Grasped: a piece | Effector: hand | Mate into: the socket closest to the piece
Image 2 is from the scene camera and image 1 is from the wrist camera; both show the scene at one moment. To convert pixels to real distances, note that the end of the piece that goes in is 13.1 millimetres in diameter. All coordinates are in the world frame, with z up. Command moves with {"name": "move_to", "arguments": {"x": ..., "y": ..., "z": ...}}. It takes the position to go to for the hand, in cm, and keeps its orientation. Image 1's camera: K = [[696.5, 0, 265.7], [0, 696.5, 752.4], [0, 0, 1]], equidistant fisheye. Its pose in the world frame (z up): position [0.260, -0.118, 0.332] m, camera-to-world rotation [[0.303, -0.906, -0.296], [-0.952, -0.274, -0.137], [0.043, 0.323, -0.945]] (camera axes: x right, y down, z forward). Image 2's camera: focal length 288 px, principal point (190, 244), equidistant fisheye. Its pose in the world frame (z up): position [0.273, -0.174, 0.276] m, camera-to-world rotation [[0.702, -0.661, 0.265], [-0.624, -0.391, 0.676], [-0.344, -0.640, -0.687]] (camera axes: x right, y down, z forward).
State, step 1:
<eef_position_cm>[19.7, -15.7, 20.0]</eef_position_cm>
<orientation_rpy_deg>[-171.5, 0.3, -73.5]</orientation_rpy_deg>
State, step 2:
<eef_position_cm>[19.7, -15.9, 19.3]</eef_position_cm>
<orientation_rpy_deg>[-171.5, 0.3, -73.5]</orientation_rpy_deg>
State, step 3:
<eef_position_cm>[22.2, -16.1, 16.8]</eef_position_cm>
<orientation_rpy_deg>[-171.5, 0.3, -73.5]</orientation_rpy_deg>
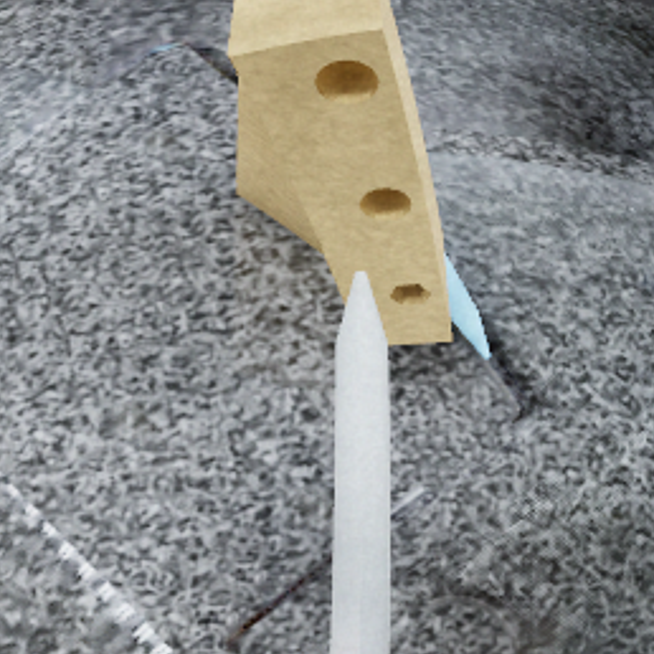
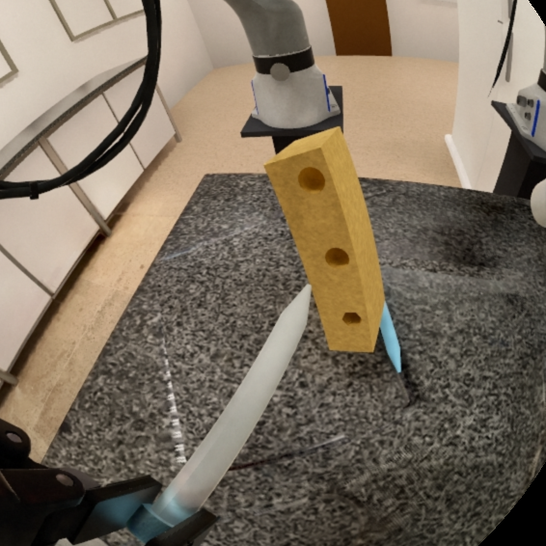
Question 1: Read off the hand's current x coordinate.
22.2

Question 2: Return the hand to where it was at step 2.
{"name": "move_to", "arguments": {"x": 19.7, "y": -15.9, "z": 19.3}}
